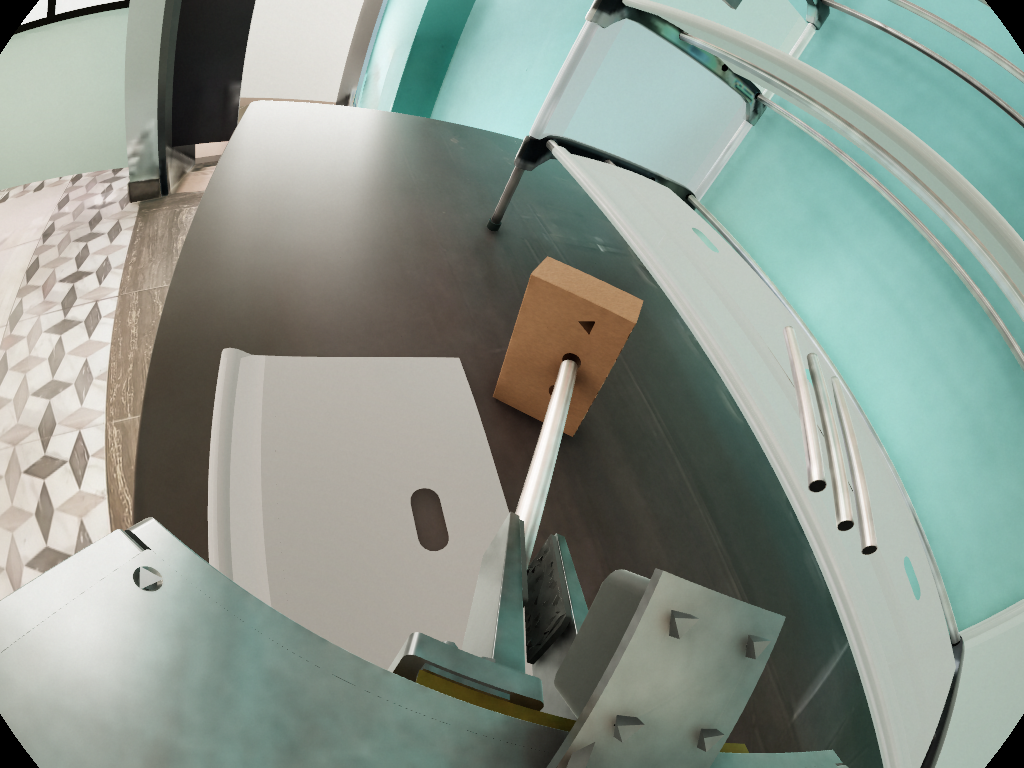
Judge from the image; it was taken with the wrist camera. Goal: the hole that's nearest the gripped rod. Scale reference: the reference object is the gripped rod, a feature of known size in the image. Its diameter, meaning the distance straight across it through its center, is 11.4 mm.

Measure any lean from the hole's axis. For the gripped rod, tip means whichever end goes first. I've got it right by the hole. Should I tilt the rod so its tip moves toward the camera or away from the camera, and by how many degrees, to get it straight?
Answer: Tip toward the camera, 6°

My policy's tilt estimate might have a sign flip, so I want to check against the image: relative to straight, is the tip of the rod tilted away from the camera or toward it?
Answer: The tip is tilted away from the camera.

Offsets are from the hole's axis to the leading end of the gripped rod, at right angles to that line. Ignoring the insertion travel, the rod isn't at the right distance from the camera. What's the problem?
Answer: It's too far from the camera.

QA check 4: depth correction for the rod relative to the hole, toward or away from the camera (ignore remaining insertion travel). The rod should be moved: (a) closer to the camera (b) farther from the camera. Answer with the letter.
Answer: a

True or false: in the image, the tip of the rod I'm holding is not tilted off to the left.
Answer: False

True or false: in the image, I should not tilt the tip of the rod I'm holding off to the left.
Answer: True

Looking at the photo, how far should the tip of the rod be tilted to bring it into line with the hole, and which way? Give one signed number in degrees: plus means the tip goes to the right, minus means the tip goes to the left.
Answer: 7°
